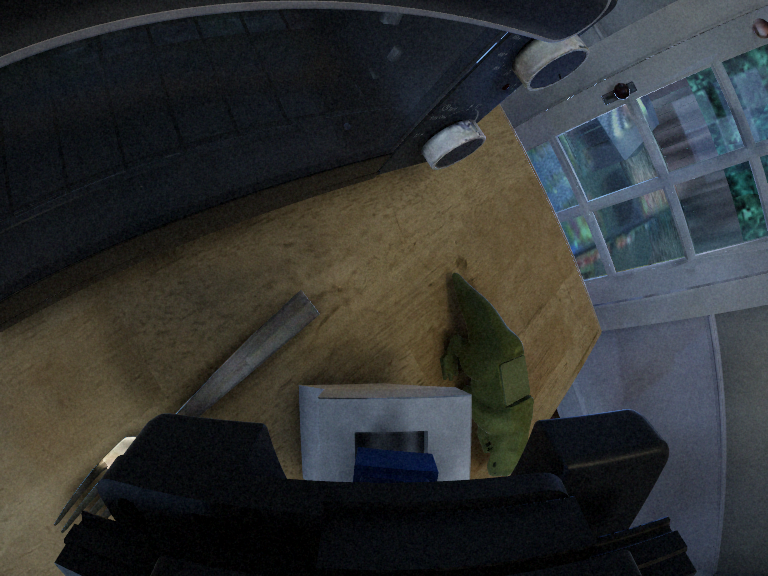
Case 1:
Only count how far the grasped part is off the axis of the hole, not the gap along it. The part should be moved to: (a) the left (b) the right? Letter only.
b
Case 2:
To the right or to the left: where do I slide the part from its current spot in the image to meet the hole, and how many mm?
To the right, 1.8 mm
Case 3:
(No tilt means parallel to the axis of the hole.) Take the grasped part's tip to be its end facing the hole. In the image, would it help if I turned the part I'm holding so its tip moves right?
No
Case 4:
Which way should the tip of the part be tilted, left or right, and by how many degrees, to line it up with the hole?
Left, 4 degrees
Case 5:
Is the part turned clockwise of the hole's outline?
Yes.
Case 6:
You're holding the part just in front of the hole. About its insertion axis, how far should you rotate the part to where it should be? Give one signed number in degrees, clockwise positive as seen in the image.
-7°
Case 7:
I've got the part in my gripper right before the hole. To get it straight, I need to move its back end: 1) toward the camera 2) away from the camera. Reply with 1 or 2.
1
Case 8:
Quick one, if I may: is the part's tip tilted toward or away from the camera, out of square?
Toward
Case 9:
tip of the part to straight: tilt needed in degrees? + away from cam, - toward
+5°
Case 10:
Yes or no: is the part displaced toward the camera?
No
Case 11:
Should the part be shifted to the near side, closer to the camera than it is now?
Yes
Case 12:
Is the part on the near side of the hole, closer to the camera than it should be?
No
